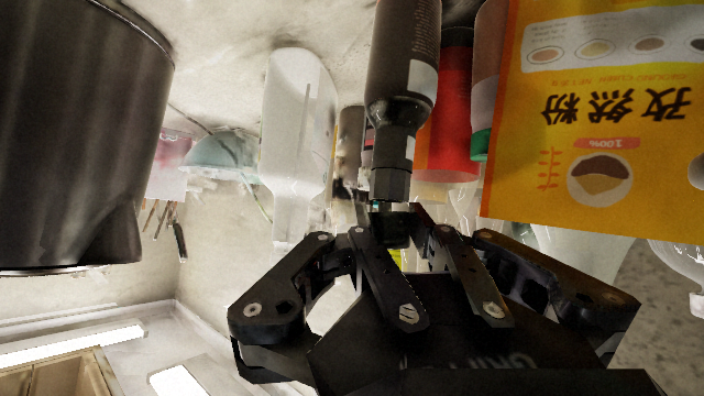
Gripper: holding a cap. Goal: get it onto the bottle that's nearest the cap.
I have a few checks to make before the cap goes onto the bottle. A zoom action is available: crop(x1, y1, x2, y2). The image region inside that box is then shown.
crop(320, 160, 440, 280)
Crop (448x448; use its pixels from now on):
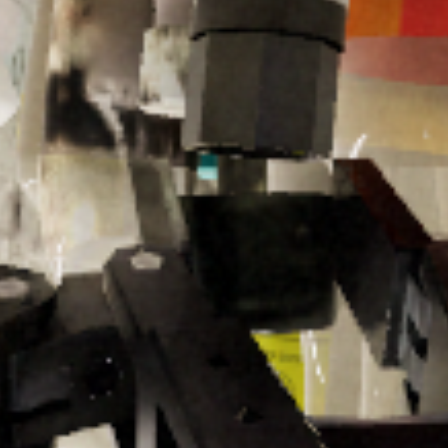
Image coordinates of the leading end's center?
[242, 197]
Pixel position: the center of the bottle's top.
[254, 153]
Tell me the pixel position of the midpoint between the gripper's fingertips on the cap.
[245, 208]
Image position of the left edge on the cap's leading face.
[152, 199]
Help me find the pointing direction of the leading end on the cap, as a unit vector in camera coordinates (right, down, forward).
[-0.02, -0.99, 0.11]
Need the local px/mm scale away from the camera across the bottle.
0.4
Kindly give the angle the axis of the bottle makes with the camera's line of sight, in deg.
85
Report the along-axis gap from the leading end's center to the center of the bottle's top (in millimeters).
9
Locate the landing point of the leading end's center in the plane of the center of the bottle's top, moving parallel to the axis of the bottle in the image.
[246, 151]
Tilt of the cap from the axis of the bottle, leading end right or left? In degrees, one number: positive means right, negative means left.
-7
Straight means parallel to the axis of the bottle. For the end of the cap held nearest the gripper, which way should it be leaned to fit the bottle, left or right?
left
